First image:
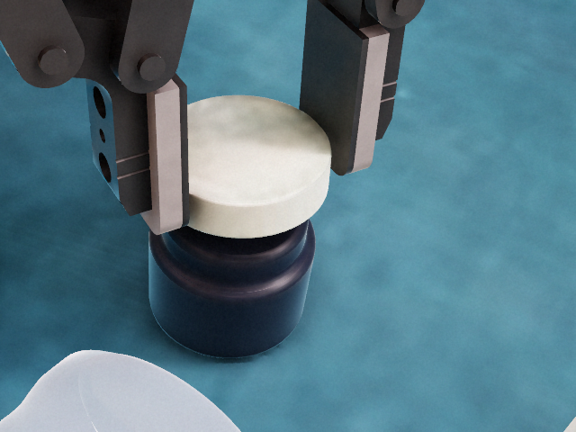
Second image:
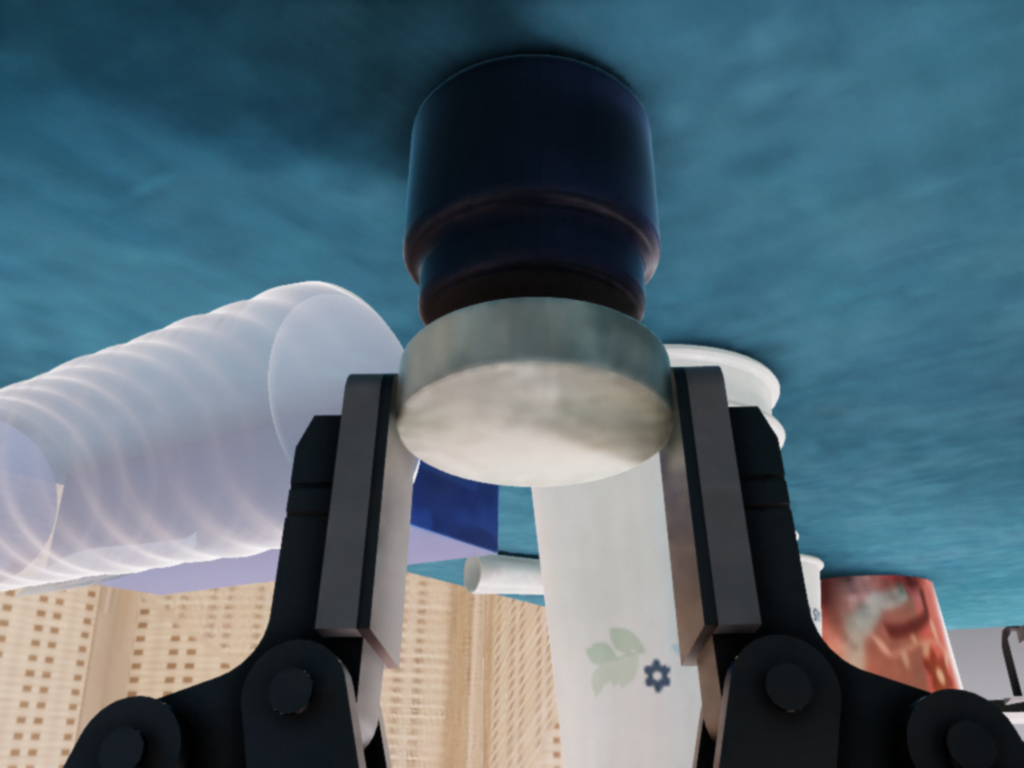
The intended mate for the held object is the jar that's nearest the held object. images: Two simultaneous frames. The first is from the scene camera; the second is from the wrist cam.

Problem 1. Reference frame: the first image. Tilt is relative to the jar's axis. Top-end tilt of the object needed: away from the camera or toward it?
The top end needs tilting 6° toward the camera.
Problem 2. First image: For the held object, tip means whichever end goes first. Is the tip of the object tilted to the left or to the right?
The tip is tilted to the right.
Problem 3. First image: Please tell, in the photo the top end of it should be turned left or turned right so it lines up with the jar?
right
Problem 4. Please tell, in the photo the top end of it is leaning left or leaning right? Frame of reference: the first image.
left
